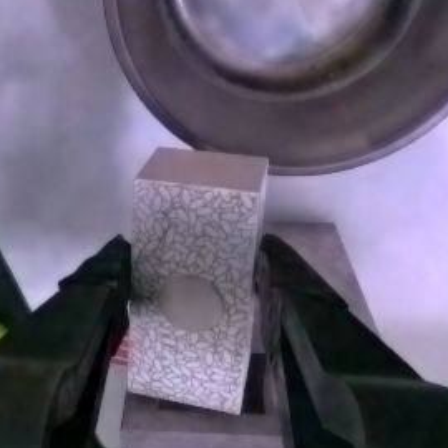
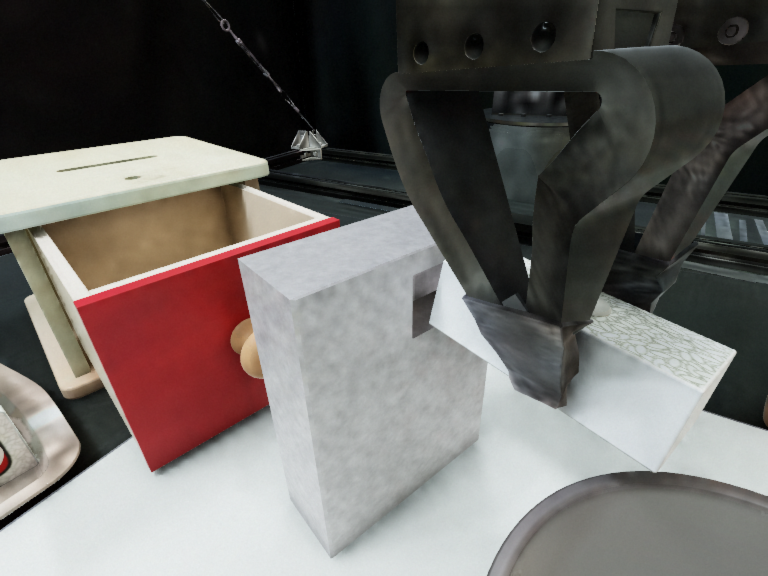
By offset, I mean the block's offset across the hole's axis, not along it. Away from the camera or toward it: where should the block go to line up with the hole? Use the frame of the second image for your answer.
Toward it
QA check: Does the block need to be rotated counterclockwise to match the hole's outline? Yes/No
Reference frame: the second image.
Yes
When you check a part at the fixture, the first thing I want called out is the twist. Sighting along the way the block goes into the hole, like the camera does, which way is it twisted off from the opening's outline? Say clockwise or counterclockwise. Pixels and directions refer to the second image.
clockwise
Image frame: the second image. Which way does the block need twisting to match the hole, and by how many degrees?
Counterclockwise, 12°
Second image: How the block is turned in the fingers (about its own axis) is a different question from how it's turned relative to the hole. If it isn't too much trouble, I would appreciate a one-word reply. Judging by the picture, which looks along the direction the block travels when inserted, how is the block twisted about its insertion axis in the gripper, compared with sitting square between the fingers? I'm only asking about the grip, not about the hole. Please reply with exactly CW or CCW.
CW
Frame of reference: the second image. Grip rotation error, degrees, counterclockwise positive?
-11°
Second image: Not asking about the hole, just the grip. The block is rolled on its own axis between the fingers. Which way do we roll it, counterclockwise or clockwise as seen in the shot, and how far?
Counterclockwise, 11°
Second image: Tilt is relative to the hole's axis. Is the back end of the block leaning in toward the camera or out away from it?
away
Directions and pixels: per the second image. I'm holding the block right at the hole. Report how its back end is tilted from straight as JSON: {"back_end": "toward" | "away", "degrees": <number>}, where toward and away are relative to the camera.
{"back_end": "away", "degrees": 2}
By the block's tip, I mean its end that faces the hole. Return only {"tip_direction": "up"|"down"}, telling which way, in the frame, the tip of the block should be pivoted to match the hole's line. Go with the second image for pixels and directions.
{"tip_direction": "down"}
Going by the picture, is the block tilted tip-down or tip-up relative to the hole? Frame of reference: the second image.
tip-up
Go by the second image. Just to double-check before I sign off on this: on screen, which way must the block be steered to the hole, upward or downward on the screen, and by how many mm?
Downward, 4.2 mm
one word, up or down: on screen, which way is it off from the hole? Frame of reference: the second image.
up
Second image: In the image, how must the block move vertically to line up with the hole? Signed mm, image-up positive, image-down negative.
-4.2 mm
